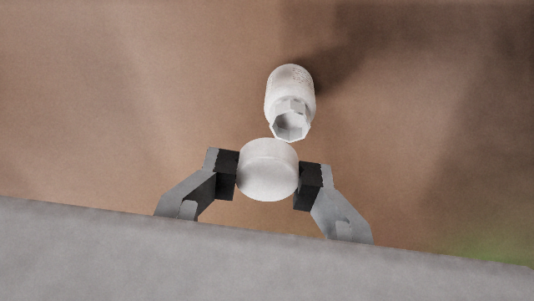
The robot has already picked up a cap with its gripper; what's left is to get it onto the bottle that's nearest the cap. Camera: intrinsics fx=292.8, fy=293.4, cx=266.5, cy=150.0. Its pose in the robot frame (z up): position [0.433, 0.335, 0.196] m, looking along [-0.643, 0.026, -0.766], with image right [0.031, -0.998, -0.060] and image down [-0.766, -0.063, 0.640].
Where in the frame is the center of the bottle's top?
[289, 126]
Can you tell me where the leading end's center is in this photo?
[268, 160]
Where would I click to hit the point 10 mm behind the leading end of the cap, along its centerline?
[267, 175]
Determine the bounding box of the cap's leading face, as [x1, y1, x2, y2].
[238, 137, 298, 181]
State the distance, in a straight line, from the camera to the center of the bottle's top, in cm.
17.3 cm
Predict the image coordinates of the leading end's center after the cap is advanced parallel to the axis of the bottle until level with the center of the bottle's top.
[271, 120]
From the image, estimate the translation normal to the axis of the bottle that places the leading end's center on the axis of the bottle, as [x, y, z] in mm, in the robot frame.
[-3.5, -11.0, 0.0]
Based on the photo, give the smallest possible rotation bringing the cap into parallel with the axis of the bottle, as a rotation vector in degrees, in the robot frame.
[-1, 2, 0]
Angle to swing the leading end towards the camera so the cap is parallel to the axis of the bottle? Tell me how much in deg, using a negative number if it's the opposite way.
-2
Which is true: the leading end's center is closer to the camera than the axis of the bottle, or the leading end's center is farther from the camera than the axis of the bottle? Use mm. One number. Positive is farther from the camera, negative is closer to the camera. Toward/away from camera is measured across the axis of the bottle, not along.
-3.8
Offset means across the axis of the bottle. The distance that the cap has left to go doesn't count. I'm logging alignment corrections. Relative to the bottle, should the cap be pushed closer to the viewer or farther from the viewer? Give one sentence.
It should be pushed farther from the viewer.
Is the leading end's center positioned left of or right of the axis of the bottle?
Left
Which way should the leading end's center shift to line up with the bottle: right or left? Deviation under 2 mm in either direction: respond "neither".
Right
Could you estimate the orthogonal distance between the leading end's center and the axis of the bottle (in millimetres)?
11.6 mm
